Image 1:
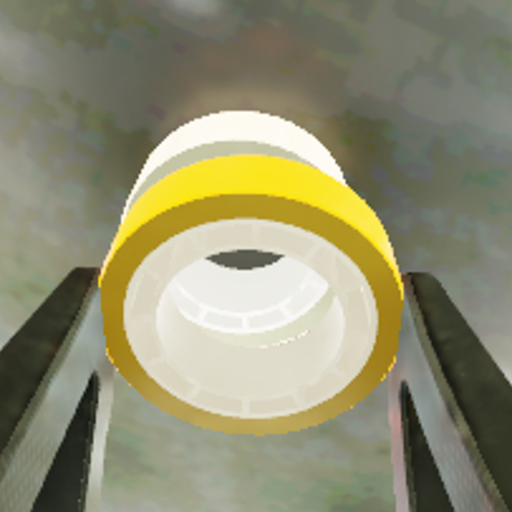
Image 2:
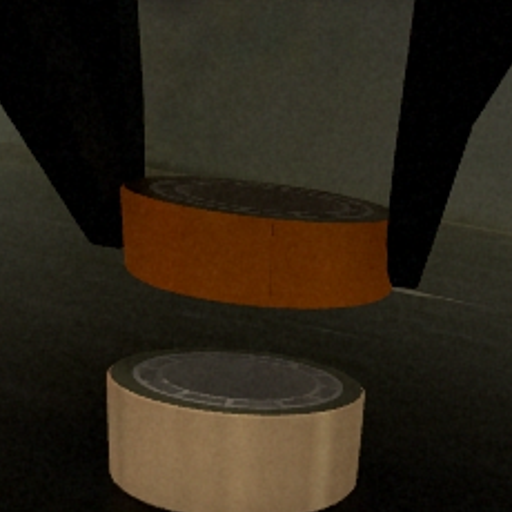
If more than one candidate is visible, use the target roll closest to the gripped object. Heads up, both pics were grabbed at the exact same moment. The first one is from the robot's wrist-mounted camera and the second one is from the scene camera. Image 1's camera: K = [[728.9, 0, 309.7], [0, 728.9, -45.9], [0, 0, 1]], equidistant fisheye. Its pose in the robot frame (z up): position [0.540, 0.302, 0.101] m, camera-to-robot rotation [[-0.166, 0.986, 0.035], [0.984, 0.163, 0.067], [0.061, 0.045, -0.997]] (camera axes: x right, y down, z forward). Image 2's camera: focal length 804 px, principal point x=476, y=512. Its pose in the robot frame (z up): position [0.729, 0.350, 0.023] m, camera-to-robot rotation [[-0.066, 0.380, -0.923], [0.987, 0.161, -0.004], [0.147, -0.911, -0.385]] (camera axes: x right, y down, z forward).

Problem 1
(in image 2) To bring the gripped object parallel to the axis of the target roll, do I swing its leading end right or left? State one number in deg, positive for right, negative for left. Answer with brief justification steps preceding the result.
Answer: Leading end at x=264, y=275
10 mm back along its center line: x=265, y=212
If it were straight, that would be at x=267, y=212
The difference has a component of 1.8 px left
At about 6.45 px/mm, that's 1.8 / 6.45 = 0.3 mm
Its rear end leans asin(0.3 / 10) = 2° that way, so its leading end points right
So: -2
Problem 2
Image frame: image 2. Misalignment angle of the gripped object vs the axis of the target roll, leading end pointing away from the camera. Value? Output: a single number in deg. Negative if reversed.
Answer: 4
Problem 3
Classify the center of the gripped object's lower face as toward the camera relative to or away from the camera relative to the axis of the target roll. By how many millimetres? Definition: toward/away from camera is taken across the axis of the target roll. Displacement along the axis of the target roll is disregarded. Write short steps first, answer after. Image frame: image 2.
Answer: Image 2: leading end at x=264, y=275, target roll at x=241, y=377
Image 1: leading end at x=252, y=281, target roll at x=239, y=251
Let g be the gap along the axis, d the offset away from image 2's camera, and s the offset to the right in image 2
s ≈ 3.0 mm
In image 2 it looks 17.2 mm out along the axis: 0.97 g + 0.26 d = 17.2
In image 1 it looks 4.6 mm out along the axis: 0.44 g - 0.87 d - 0.21 s = 4.6
Solving: g = 17.0 mm, d = 2.6 mm
So: Away, 2.6 mm
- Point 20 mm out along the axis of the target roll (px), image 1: x=235, y=308
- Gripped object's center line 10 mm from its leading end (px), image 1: x=250, y=319
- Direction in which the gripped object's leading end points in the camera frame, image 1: [-0.04, -0.11, 0.99]
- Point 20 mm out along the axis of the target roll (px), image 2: x=246, y=257
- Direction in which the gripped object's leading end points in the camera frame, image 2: [-0.14, 0.88, 0.45]
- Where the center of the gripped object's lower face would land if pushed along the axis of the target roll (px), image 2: x=259, y=375
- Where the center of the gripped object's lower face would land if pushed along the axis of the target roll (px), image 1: x=253, y=235
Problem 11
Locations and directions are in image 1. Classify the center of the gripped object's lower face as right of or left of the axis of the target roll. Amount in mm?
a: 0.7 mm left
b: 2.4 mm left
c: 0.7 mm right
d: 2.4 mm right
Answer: d
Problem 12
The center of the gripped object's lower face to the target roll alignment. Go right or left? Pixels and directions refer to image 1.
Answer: Left
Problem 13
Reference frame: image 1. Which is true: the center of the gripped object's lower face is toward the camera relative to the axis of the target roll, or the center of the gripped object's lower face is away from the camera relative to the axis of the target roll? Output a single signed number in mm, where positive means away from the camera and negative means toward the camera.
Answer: -3.2
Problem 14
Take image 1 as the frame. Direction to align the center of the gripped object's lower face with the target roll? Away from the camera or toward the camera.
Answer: Away
